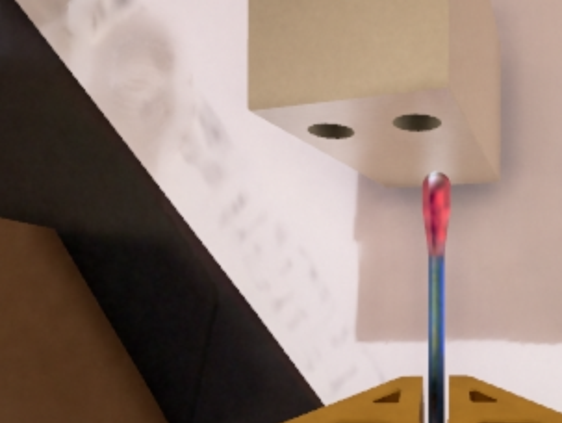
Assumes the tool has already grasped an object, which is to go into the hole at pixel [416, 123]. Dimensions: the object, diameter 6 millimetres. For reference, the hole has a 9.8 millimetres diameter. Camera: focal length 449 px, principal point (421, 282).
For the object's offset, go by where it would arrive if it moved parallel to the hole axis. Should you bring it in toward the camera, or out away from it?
In toward the camera
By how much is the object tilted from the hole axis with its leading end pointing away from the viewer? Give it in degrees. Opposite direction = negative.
0.1
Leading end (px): (436, 172)
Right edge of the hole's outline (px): (441, 123)
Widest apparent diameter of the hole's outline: 49 px
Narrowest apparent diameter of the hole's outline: 17 px
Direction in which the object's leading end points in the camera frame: [0.00, -1.00, 0.00]
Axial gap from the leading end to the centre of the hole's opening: 0.79 cm
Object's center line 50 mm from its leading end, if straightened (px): (435, 408)
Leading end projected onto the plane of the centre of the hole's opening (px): (436, 134)
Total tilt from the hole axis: 0.4 degrees
